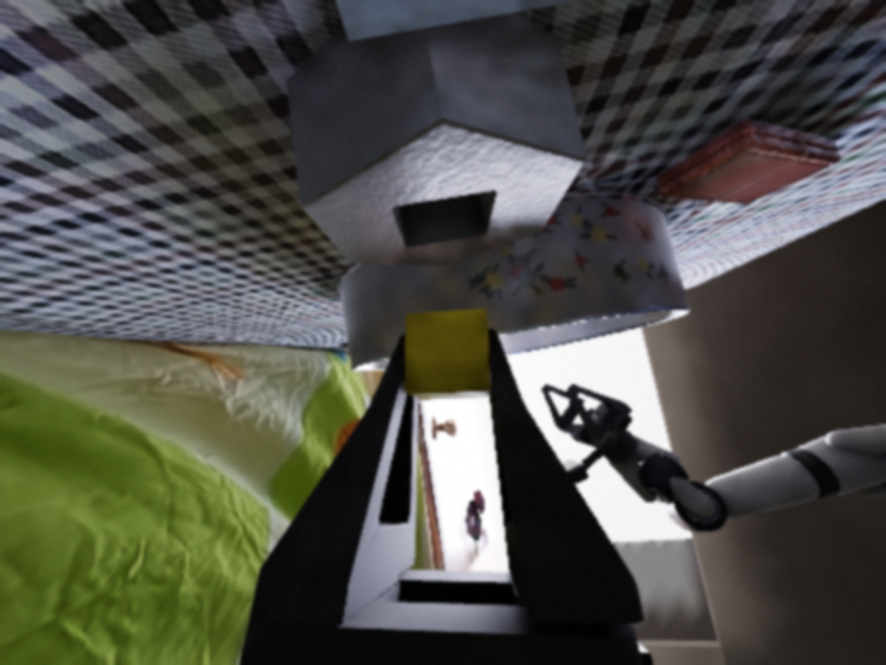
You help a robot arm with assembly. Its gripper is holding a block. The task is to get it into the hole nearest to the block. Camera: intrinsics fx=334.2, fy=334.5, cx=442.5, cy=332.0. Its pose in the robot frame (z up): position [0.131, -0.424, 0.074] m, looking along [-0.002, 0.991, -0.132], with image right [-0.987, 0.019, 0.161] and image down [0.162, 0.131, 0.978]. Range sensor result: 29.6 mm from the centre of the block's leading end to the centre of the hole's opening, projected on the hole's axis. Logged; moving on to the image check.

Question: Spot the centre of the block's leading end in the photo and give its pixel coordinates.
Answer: [449, 322]
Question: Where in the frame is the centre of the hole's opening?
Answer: [445, 222]
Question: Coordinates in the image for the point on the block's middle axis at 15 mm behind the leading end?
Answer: [450, 362]
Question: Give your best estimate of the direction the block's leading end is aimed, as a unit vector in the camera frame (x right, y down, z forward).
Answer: [-0.03, -0.96, 0.27]
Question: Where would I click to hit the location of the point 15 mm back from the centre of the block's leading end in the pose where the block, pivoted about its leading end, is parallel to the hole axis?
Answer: [455, 362]
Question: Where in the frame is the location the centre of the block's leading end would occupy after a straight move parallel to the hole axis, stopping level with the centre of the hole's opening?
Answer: [436, 246]
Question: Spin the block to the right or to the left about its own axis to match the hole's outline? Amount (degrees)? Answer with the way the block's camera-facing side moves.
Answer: 4.5° right
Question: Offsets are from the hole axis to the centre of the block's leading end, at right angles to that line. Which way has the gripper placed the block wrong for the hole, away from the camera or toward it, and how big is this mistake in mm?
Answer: Away from the camera, 18.0 mm.
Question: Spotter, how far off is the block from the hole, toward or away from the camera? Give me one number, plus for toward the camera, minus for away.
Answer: -18.0 mm
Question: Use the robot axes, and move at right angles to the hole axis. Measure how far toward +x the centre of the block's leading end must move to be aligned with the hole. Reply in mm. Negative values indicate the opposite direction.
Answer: -3.6
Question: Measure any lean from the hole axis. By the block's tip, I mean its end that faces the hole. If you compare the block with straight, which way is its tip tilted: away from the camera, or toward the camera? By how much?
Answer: Away from the camera, 8.8 degrees
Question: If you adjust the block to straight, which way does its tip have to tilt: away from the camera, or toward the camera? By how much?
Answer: Toward the camera, 8.8 degrees
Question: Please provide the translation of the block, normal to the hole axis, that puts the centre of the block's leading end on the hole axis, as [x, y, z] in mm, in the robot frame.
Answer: [-3.6, -18.2, 0.0]
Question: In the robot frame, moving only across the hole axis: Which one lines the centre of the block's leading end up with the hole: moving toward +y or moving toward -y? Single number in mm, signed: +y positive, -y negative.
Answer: -18.2
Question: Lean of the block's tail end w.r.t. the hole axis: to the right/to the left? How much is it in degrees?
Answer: 7.0° left
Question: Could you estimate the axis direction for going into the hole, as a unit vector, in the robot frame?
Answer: [0.00, 0.00, -1.00]
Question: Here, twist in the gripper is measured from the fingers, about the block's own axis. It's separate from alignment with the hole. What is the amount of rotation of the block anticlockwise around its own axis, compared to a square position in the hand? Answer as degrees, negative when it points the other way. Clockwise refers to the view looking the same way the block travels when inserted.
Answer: -0.1
